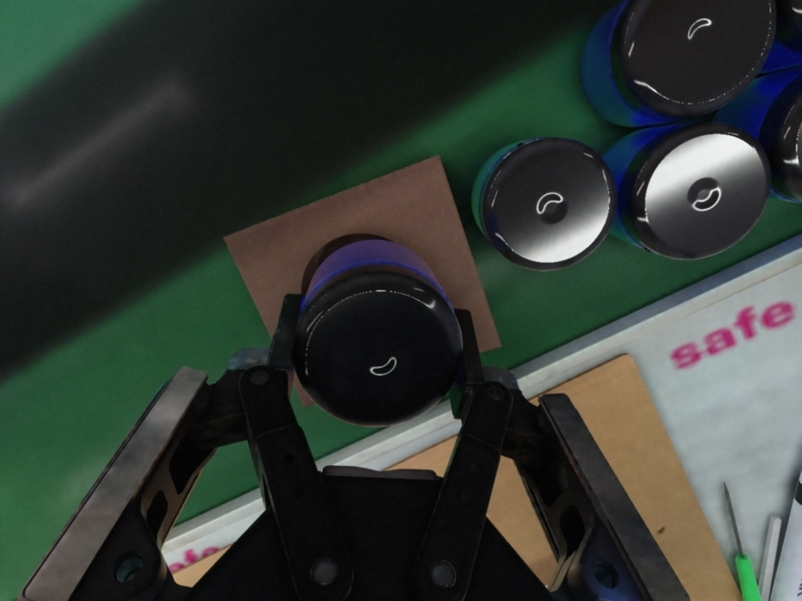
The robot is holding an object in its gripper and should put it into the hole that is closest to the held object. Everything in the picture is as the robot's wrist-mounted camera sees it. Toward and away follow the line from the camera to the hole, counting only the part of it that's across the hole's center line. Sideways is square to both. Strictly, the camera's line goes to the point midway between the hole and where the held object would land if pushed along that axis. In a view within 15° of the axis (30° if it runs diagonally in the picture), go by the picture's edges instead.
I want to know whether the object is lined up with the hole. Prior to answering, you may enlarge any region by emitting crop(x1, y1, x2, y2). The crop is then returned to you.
crop(260, 110, 560, 410)
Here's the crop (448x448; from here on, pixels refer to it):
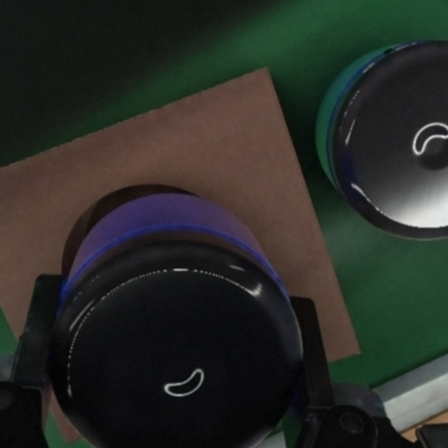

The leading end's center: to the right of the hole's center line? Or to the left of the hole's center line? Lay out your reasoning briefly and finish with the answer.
Leading end at (171, 291), hole at (154, 277)
Gap along the axis ≈ 15.4 mm
Pushed straight in, it lands at (176, 276)
Its miss has a component of 20.0 px to the right
Scale that way ≈ 3.14 px/mm
Offset = 20.0 / 3.14 = 6.4 mm
So: right

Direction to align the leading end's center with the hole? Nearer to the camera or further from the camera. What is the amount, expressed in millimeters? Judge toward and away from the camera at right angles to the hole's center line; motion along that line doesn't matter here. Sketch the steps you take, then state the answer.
Leading end at (171, 291), hole at (154, 277)
Gap along the axis ≈ 15.4 mm
Pushed straight in, it lands at (176, 276)
Its miss has a component of 9.6 px nearer to the camera
Scale that way ≈ 2.98 px/mm
Offset = 9.6 / 2.98 = 3.2 mm
So: 3.2 mm further

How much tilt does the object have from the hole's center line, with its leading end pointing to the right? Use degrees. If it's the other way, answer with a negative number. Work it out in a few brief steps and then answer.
Leading end at (171, 291)
50 mm back along its center line: (177, 365)
If it were straight, that would be at (147, 358)
The difference has a component of 30.9 px to the right
At about 4.39 px/mm, that's 30.9 / 4.39 = 7.0 mm
Its back end leans asin(7.0 / 50) = 8° that way, so its leading end points to the left
So: -8

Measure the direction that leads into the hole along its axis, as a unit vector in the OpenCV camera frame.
[0.05, -0.30, 0.95]

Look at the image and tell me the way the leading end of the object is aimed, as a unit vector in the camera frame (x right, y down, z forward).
[-0.09, -0.33, 0.94]

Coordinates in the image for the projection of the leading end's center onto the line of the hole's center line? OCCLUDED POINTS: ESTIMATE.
(147, 292)
